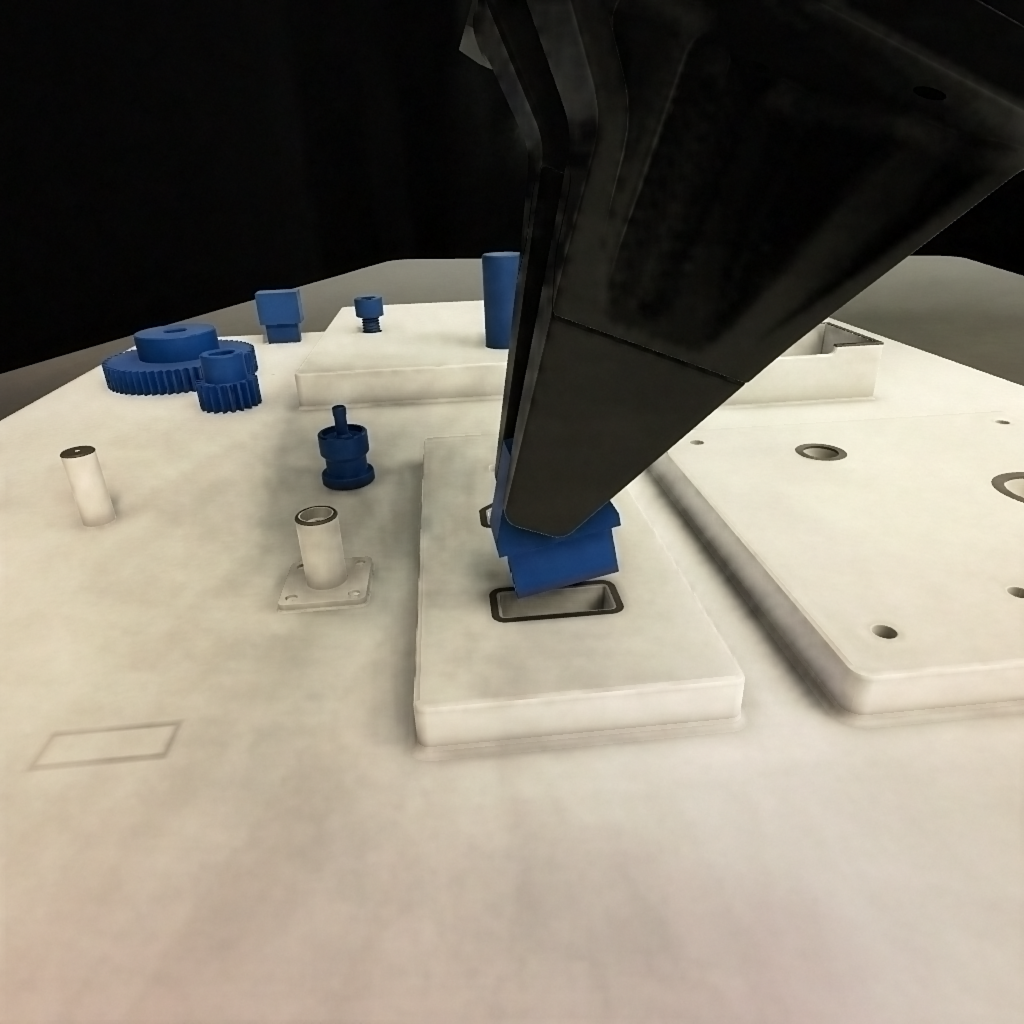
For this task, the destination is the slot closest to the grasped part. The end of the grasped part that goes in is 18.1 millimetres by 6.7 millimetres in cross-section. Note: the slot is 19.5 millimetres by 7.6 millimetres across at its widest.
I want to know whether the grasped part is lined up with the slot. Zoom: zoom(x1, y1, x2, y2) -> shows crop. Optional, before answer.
zoom(440, 490, 690, 740)
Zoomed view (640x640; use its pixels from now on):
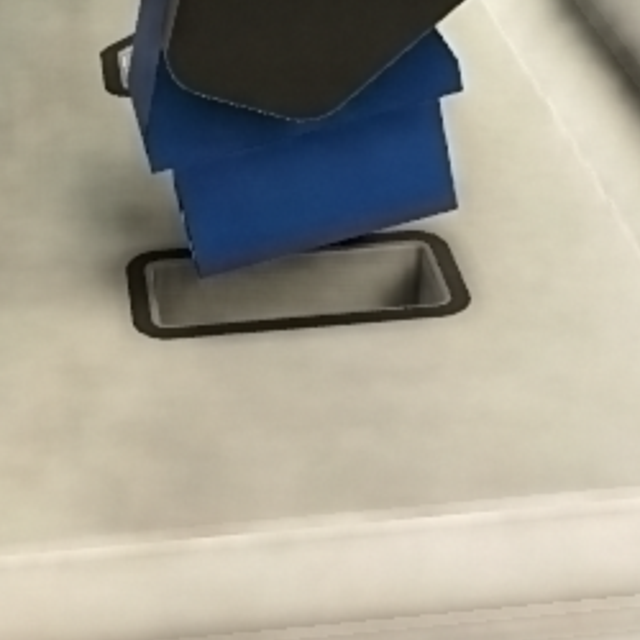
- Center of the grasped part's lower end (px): (319, 219)
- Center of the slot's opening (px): (295, 282)
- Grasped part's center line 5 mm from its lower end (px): (305, 157)
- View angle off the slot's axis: 56.9°
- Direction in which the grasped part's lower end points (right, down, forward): [0.21, 0.88, 0.42]
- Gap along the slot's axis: 4.5 mm
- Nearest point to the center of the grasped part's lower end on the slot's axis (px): (294, 227)
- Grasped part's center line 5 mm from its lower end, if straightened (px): (319, 156)
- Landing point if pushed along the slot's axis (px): (318, 274)
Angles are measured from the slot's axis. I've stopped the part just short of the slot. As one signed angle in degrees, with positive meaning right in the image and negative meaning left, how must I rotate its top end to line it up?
10.6°
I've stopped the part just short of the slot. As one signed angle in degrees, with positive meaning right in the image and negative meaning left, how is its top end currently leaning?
-10.6°
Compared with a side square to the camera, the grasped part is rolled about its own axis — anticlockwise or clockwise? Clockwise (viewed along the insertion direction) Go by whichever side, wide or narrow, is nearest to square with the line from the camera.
Anticlockwise
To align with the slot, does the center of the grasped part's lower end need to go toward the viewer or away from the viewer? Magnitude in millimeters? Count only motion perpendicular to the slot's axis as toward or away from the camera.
1.0 mm toward
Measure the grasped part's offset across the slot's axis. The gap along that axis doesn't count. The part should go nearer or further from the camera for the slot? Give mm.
Nearer, 1.0 mm.
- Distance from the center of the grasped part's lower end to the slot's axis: 1.9 mm
